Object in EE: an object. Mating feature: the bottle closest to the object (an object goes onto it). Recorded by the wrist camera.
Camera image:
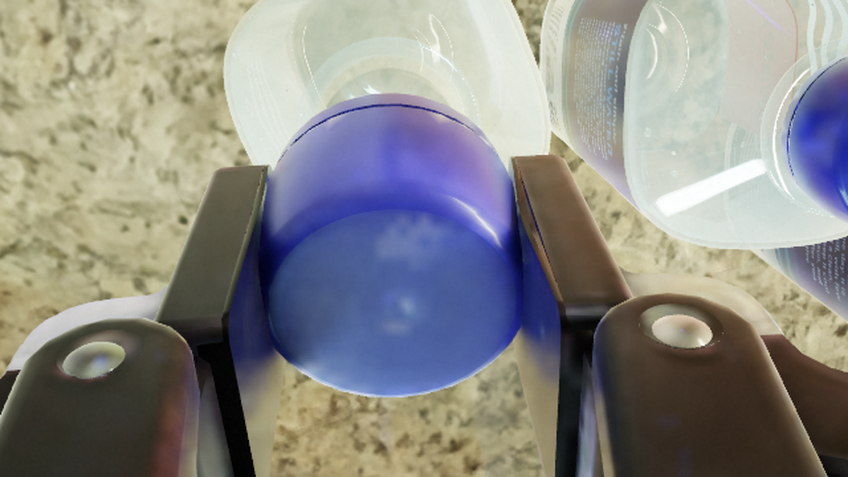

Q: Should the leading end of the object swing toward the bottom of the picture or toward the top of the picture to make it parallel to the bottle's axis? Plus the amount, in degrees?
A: 20° down

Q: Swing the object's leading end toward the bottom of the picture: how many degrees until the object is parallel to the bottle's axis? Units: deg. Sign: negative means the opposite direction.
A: 20

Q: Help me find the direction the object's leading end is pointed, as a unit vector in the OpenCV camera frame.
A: [-0.05, -0.60, 0.80]

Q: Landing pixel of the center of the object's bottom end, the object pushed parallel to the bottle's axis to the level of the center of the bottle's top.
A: (390, 148)

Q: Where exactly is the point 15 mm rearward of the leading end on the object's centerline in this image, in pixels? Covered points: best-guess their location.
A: (392, 269)

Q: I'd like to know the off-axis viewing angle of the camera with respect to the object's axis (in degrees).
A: 34

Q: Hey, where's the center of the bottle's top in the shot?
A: (388, 151)

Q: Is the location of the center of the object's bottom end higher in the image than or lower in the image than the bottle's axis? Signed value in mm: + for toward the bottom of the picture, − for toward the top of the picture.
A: -0.5

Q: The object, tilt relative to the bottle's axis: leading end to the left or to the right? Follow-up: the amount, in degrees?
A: 1° left

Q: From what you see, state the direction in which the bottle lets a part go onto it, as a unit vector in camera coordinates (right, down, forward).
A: [-0.03, -0.29, 0.96]

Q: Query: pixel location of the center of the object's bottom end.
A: (389, 193)

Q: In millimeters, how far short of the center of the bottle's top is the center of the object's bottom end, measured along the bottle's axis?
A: Hard to tell when looking along the axis: about 24 to 38 mm. A look from the side would help.

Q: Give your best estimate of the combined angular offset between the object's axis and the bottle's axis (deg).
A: 20
